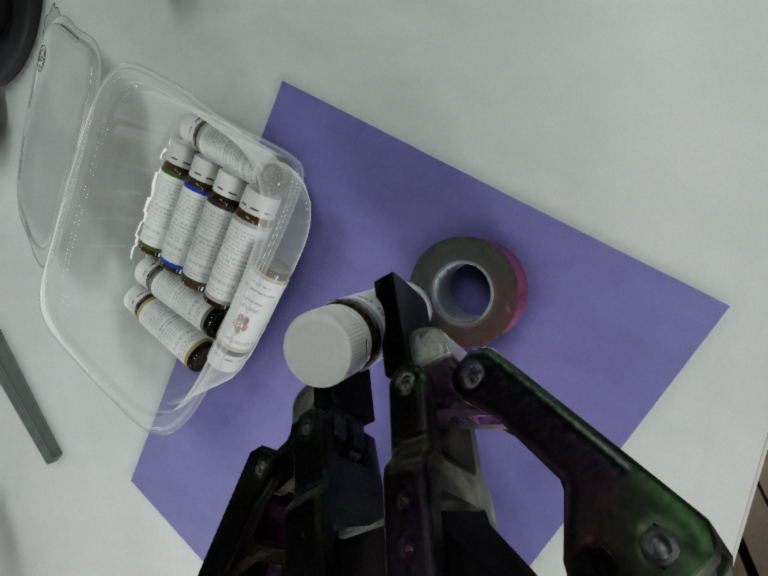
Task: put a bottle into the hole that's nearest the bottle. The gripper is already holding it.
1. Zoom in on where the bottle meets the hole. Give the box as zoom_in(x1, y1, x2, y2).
zoom_in(210, 100, 560, 450)
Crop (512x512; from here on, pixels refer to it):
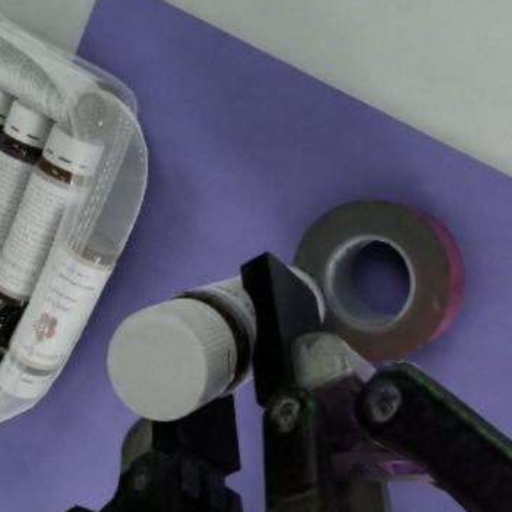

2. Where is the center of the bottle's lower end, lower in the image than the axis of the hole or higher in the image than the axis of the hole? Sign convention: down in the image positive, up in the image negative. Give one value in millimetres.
0.2

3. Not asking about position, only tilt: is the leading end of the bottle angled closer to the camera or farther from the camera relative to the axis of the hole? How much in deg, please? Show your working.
Leading end at x=288, y=304
50 mm back along its center line: x=215, y=338
If it were straight, that would be at x=199, y=328
The difference has a component of 13.4 px closer to the camera
At about 3.87 px/mm, that's 13.4 / 3.87 = 3.5 mm
Its tail end leans asin(3.5 / 50) = 4° that way, so its leading end points farther from the camera
Answer: farther, 4°

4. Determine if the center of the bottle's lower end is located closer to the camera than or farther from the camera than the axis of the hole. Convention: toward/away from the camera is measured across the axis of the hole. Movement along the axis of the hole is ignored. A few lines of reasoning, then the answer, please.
Leading end at x=288, y=304, hole at x=368, y=282
Gap along the axis ≈ 27.2 mm
Pushed straight in, it lands at x=322, y=295
Its miss has a component of 48.0 px farther from the camera
Scale that way ≈ 2.98 px/mm
Offset = 48.0 / 2.98 = 16.1 mm
Answer: farther

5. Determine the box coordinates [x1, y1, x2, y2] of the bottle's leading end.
[251, 264, 327, 343]

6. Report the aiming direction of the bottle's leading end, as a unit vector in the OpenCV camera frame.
[0.37, -0.11, 0.92]

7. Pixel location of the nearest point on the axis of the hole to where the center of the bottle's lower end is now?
x=339, y=289
